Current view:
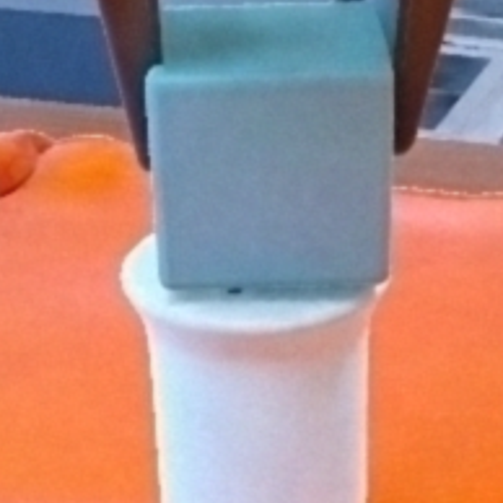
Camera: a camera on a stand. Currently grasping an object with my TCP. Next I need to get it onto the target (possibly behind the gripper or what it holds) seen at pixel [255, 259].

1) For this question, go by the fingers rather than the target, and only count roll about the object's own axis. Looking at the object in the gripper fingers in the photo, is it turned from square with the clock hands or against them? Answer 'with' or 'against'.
with

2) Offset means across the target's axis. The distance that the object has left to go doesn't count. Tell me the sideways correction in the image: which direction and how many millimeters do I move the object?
Left, 2.0 mm

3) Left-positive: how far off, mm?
-2.0 mm

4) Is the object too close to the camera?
No.
